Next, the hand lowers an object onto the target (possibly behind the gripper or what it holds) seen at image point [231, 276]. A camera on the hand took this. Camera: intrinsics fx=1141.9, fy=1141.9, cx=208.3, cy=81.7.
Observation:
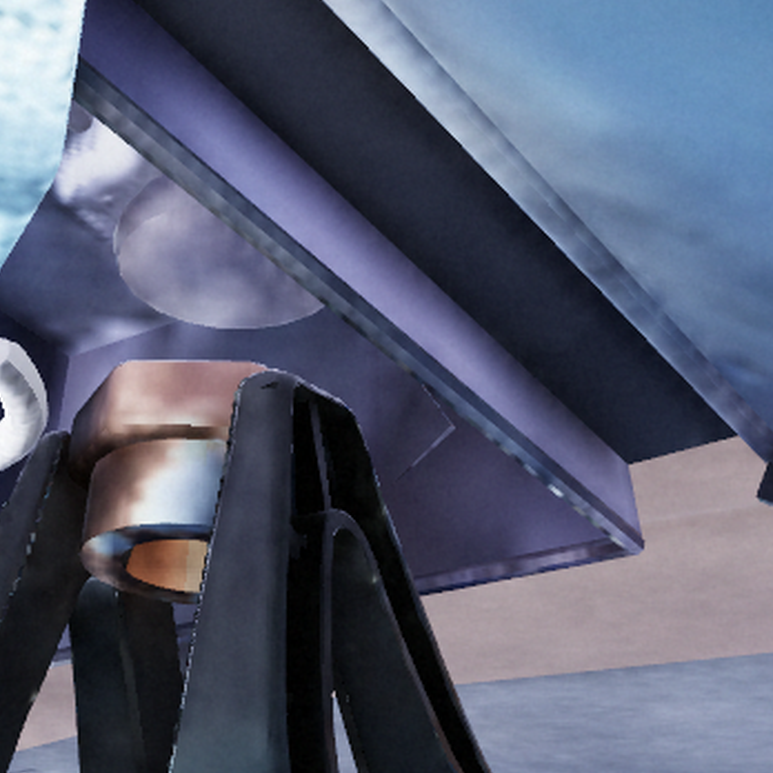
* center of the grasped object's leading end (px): [203, 414]
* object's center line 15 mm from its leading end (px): [192, 556]
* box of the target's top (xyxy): [116, 207, 345, 335]
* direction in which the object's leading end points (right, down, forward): [0.07, -0.74, 0.67]
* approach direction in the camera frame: [0.06, -0.74, 0.67]
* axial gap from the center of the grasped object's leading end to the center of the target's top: 26 mm
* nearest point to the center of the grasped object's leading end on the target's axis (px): [220, 467]
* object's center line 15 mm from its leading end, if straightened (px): [194, 556]
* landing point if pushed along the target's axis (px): [217, 216]
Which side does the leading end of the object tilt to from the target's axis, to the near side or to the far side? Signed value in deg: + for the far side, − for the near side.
0
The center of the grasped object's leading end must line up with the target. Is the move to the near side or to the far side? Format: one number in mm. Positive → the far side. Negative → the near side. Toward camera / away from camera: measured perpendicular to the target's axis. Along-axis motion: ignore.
13
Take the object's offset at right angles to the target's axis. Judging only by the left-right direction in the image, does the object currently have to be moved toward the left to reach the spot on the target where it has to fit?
No
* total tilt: 1°
